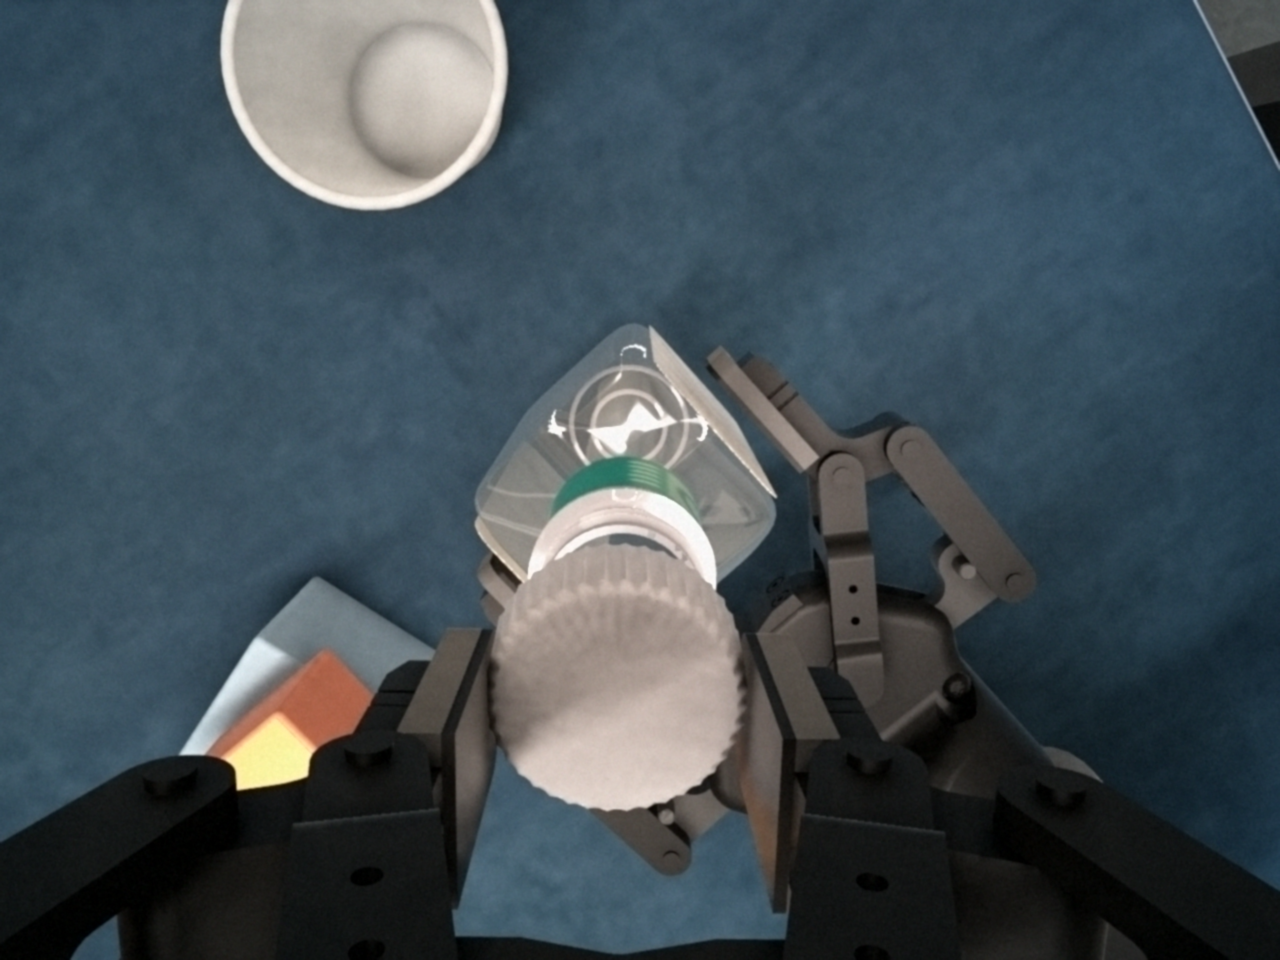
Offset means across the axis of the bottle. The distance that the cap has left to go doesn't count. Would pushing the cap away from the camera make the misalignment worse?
No
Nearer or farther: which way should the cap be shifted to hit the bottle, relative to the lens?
Farther
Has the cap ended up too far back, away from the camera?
No
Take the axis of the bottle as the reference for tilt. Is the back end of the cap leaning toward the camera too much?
No
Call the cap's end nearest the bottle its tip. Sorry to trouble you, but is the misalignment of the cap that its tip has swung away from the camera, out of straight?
No
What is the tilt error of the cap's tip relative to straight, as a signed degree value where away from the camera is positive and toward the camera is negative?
-6°
